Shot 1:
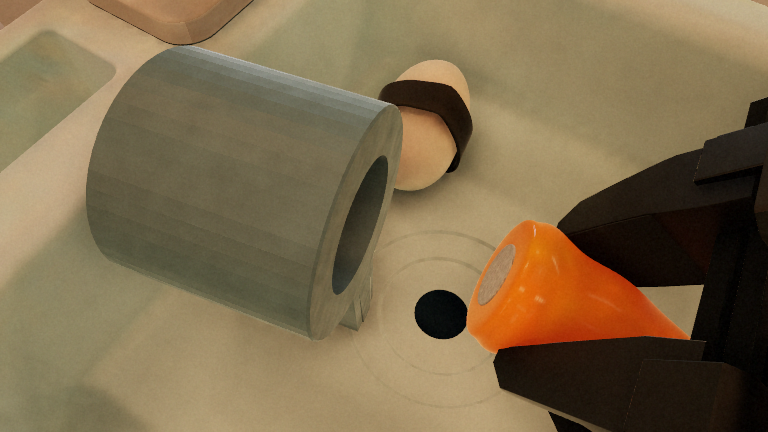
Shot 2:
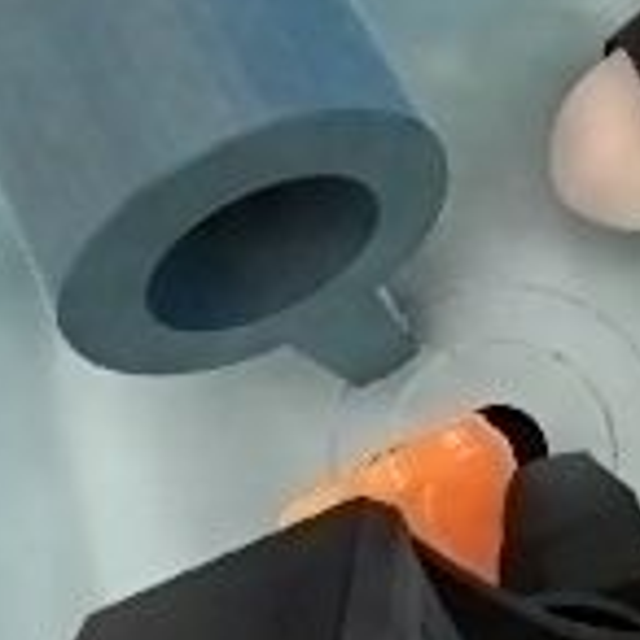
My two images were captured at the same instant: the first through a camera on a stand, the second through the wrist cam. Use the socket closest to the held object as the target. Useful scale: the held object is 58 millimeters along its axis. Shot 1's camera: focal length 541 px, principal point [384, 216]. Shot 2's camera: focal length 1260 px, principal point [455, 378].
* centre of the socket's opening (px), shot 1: [362, 225]
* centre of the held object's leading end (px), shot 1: [495, 273]
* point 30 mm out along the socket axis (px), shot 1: [483, 266]
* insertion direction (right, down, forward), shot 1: [-0.93, -0.31, 0.17]
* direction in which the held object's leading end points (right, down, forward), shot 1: [-0.88, -0.48, -0.04]
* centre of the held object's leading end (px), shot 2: [376, 459]
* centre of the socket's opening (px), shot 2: [265, 258]
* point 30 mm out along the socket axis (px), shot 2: [360, 437]
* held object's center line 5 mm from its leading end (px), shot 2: [394, 493]
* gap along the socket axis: 33.1 mm
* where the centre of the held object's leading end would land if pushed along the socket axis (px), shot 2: [272, 262]
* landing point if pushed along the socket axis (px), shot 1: [362, 228]
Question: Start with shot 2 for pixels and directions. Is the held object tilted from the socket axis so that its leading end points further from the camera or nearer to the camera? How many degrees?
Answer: 16.1 deg nearer
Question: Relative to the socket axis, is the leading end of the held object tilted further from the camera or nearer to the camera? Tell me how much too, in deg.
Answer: 16.1 deg nearer
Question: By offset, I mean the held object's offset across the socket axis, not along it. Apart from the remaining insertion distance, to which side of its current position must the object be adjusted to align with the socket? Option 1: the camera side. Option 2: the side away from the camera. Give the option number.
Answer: 1
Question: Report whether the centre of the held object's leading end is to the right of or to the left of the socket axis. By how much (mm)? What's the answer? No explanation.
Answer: 0.6 mm right
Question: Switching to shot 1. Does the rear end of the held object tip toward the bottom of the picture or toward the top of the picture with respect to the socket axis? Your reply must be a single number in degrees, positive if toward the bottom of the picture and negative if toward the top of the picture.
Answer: 9.7
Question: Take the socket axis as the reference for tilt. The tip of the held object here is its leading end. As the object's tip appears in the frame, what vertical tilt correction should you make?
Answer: Tip tilted down
